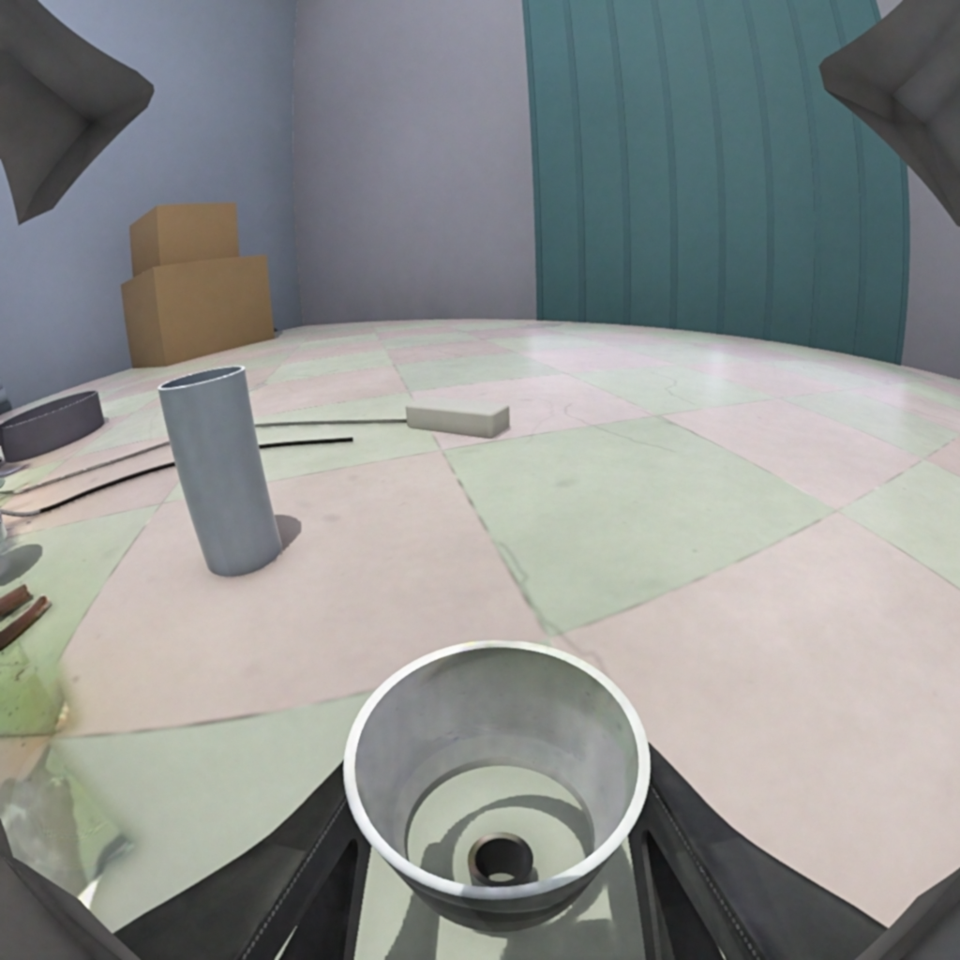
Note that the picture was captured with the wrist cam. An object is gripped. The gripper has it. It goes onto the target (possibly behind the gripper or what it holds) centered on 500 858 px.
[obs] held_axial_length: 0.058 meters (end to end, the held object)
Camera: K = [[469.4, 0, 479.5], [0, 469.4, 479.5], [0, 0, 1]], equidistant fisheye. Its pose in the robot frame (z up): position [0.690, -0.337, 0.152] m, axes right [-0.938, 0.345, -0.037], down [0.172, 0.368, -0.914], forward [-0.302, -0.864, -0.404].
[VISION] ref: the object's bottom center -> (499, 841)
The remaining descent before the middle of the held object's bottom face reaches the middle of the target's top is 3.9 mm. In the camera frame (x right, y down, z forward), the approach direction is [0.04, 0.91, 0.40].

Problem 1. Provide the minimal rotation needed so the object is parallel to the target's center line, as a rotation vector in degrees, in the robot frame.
[5, -2, 0]
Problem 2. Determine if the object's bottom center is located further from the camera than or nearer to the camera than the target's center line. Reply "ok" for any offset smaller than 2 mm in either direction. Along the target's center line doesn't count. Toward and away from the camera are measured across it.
further
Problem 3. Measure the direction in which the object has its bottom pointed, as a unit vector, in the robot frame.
[-0.04, -0.09, -1.00]
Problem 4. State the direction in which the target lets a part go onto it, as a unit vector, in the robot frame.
[0.00, 0.00, -1.00]
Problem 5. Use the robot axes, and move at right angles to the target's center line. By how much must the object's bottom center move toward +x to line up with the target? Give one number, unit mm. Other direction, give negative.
1.3
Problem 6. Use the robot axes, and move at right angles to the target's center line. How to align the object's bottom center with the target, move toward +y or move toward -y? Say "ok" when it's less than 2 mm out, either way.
+y
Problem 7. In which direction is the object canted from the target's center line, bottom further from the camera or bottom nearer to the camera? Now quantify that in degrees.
further, 5°
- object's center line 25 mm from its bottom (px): (498, 813)
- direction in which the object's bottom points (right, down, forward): [0.04, 0.87, 0.49]
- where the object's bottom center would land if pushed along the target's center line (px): (499, 846)
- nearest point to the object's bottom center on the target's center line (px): (500, 854)
